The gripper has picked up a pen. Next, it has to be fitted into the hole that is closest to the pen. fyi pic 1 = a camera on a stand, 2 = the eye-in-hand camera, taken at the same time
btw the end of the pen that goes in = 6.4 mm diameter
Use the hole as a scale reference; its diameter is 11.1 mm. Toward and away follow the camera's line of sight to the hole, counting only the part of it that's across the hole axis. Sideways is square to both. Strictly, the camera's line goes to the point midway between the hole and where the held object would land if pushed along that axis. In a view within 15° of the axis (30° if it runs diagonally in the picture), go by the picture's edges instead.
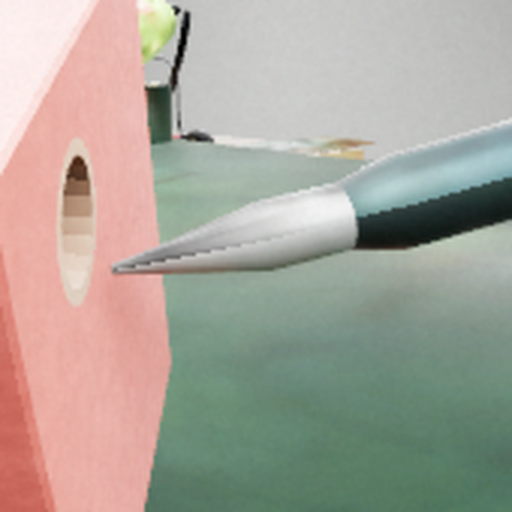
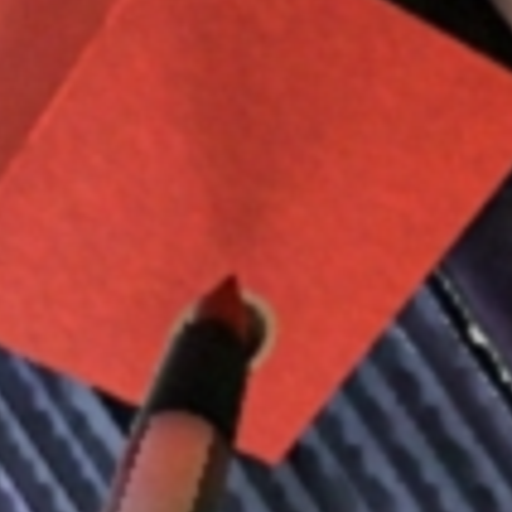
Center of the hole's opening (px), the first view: (78, 222)
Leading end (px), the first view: (111, 270)
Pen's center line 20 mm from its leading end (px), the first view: (317, 223)
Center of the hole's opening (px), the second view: (223, 336)
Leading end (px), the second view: (232, 277)
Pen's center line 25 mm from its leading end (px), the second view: (209, 352)
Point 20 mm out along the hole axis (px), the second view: (262, 430)
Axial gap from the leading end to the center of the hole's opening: 1 mm
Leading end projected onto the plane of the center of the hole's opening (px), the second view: (230, 272)
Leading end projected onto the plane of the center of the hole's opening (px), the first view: (98, 269)
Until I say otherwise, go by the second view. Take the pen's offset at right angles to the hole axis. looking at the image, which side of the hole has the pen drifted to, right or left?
right
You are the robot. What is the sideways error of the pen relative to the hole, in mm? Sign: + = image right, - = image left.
+4 mm
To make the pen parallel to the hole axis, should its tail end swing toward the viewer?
No
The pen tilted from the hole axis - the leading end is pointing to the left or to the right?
Right
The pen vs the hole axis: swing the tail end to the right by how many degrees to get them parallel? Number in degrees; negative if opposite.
13
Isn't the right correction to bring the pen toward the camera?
No
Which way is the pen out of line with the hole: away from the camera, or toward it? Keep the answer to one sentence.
It is out of line toward the camera.
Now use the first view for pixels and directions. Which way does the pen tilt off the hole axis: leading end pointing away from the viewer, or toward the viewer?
Toward
